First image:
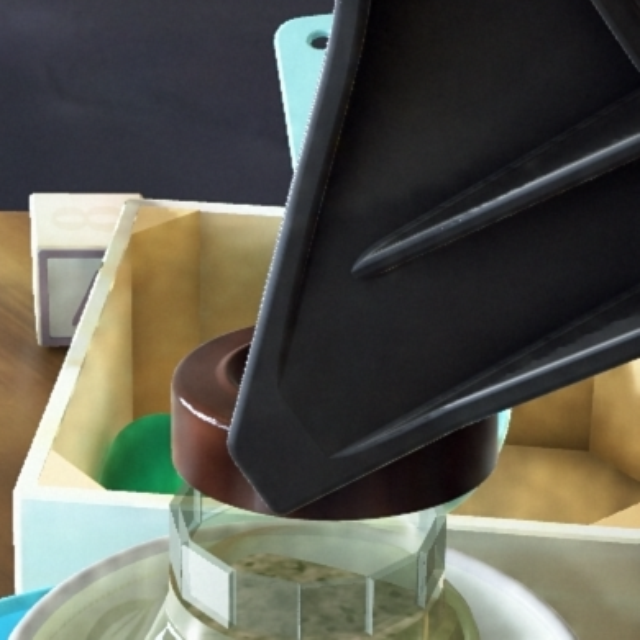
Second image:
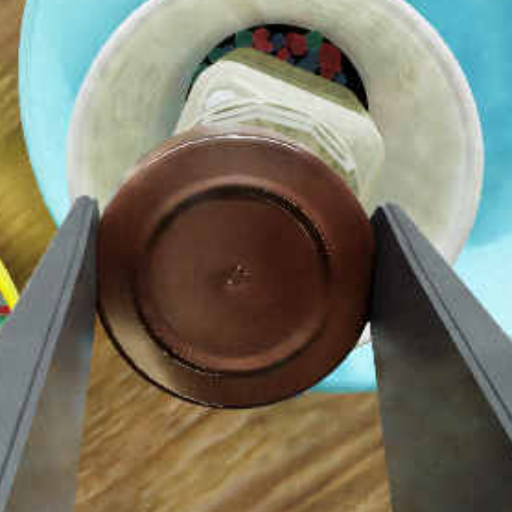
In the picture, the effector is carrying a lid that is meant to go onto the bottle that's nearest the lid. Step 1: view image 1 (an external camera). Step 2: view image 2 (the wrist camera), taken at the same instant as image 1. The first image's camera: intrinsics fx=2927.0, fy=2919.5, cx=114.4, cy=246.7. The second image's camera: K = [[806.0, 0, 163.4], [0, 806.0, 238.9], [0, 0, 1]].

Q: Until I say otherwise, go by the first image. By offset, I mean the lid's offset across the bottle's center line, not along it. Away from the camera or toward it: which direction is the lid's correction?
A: Away from the camera.

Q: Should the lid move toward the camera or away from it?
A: away

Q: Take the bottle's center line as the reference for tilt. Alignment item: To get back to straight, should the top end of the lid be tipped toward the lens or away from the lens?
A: The top end should be tipped 8.1° toward the lens.

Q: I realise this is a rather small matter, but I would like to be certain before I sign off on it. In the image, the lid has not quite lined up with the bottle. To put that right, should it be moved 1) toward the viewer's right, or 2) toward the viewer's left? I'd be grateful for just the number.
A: 2

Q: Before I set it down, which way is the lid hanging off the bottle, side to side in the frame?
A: Right

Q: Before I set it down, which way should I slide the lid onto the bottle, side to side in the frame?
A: Left
